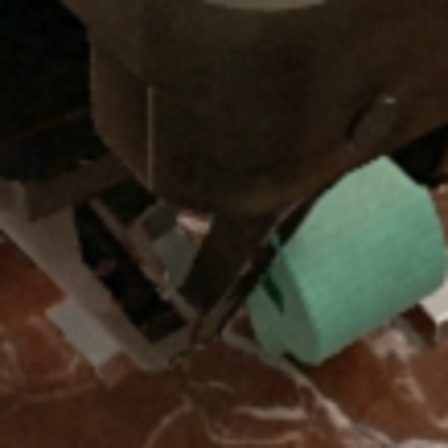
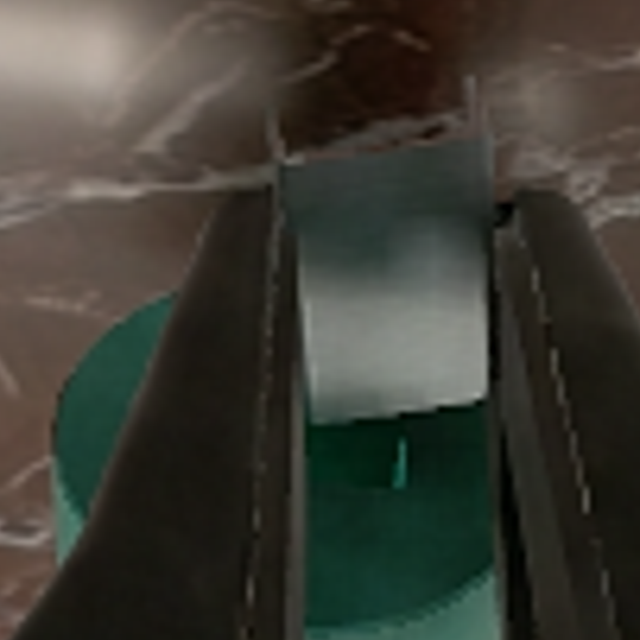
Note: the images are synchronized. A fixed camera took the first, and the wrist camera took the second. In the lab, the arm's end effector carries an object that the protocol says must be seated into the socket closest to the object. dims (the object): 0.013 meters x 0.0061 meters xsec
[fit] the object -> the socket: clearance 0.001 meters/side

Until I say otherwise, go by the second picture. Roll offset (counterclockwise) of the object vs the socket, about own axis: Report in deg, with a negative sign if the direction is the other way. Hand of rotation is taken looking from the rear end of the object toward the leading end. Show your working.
Across its leading end, its midline runs from [300, 394] to [488, 365]
Matched to the socket, that would run from [300, 378] to [490, 380]
So it's rolled about 13° counterclockwise
=> +13
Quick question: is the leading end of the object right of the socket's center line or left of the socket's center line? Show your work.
Leading end at [395, 380], socket at [299, 435]
Gap along the axis ≈ 6.2 mm
Pushed straight in, it lands at [385, 438]
Its miss has a component of 85.8 px right
Scale that way ≈ 14.32 px/mm
Offset = 85.8 / 14.32 = 6.0 mm
=> right
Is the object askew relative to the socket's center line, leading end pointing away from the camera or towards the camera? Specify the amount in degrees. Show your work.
If it were straight, the object would be seen about 44° from end-on
It's seen about 43° from end-on
Its rear end leans 44 - 43 = 1° towards the camera, so its leading end points away from the camera
=> away, 1 degree
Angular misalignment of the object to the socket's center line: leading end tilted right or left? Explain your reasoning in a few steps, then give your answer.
Leading end at [395, 380]
20 mm back along its center line: [381, 159]
If it were straight, that would be at [430, 159]
The difference has a component of 49.0 px left
At about 16.43 px/mm, that's 49.0 / 16.43 = 3.0 mm
Its rear end leans asin(3.0 / 20) = 9° that way, so its leading end points right
=> right
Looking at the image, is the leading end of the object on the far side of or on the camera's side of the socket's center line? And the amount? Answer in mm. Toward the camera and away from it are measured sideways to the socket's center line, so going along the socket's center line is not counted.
far side, 0.8 mm
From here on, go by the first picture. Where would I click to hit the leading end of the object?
[201, 259]
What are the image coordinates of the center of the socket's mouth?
[256, 268]
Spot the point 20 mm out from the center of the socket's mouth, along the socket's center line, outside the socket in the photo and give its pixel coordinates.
[140, 333]
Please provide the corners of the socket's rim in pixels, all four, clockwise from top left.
[229, 218], [283, 294], [283, 316], [232, 243]
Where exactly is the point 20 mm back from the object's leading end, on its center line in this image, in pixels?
[94, 338]
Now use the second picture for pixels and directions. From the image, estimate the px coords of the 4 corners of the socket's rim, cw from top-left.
[201, 380], [408, 406], [403, 490], [184, 462]
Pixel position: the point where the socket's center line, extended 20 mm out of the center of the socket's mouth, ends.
[322, 229]
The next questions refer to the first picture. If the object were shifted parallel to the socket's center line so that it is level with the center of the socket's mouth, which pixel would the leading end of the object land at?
[236, 240]
